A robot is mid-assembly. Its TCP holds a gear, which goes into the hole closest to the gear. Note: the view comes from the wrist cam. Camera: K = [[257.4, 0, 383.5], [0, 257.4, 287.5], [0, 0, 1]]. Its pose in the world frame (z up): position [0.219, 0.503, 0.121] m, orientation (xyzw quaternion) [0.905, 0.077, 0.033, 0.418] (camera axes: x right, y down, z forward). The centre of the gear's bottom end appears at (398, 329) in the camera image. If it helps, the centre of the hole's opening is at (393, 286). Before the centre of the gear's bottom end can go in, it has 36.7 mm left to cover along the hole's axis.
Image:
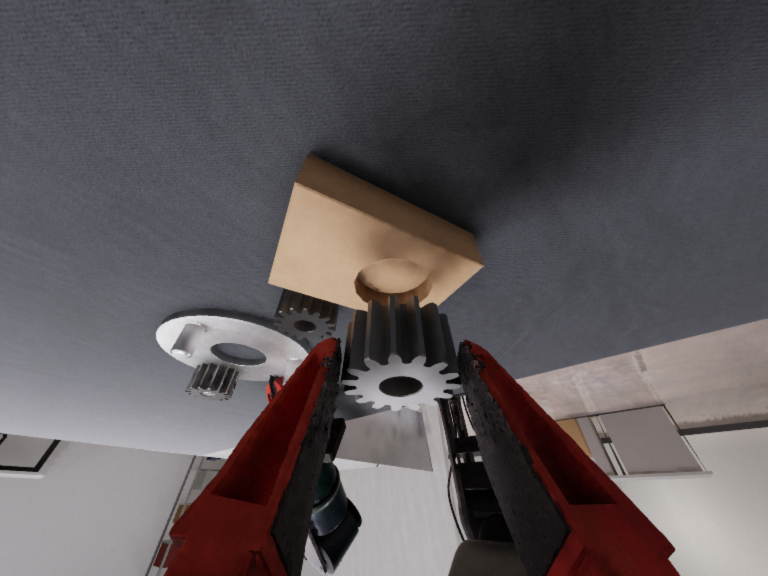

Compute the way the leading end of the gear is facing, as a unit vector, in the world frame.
[0.02, -0.11, -0.99]

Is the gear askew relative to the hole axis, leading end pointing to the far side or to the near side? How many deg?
6.5° to the far side

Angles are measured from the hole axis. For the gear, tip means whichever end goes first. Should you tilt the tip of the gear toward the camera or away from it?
toward

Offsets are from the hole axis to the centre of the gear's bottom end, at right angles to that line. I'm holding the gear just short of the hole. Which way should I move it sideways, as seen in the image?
Left.

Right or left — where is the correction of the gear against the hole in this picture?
Left

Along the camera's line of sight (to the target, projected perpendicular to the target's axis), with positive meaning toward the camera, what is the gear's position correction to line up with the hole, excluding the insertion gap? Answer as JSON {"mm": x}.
{"mm": -15}

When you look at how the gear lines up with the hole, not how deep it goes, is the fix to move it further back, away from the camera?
Yes

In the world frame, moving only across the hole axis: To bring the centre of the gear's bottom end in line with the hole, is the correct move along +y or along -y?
-y

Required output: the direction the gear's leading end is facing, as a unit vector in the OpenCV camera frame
[0.01, -0.68, 0.73]

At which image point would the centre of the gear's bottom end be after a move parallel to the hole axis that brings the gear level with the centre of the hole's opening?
(396, 268)

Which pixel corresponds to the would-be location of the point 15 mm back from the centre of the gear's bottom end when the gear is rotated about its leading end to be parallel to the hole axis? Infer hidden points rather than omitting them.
(399, 362)
